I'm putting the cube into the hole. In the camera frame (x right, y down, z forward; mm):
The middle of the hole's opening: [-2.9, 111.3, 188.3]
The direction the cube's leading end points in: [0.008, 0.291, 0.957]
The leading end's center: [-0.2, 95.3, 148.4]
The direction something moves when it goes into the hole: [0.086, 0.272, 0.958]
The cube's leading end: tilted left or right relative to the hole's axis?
left
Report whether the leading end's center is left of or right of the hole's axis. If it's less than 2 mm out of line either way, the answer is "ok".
right
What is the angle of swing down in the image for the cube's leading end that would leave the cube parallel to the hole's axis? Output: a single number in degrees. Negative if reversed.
-1
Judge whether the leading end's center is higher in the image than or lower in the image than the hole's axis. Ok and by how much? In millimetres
higher, 4 mm
